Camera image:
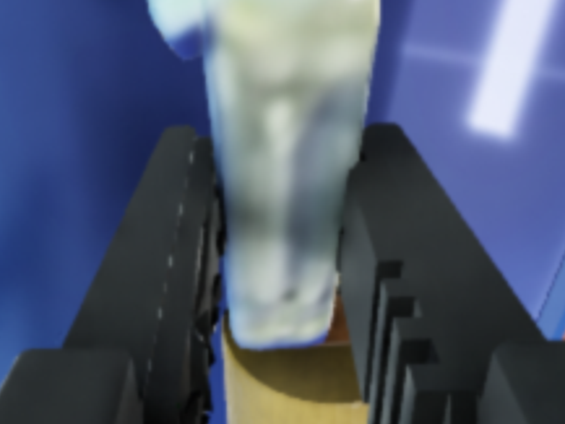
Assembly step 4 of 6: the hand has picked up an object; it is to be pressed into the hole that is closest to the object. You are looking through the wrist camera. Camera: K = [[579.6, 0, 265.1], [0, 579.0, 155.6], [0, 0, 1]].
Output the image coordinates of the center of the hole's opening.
[325, 318]
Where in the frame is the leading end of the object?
[279, 327]
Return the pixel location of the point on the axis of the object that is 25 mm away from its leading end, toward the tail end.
[280, 230]
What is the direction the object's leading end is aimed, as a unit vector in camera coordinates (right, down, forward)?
[0.01, 0.69, 0.72]
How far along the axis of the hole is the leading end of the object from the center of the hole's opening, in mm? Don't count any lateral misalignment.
1.1 mm
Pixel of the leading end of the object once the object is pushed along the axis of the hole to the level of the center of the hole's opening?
[279, 332]
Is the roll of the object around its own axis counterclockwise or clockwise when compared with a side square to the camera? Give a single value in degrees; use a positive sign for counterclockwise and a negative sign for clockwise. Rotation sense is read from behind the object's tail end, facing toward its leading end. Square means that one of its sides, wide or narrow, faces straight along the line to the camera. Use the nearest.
4.6
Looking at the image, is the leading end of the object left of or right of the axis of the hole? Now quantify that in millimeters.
7.2 mm left
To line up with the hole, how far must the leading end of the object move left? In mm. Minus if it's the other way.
-7.2
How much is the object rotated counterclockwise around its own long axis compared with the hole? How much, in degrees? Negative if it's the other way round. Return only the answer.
-0.7
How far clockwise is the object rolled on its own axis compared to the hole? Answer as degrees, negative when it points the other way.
0.7
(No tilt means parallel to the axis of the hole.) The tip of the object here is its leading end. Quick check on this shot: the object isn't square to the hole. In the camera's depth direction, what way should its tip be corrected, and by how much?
Toward the camera, 18.9°
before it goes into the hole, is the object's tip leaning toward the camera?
no
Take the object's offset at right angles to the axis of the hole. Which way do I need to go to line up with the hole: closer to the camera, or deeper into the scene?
Deeper into the scene.
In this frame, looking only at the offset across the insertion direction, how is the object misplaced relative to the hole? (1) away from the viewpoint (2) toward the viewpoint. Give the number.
2
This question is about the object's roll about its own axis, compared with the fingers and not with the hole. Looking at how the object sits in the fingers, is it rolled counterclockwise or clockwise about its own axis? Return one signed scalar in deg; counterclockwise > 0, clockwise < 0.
1.6
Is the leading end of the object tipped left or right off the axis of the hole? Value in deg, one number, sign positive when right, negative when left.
-1.5
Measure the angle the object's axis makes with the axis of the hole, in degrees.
18.9
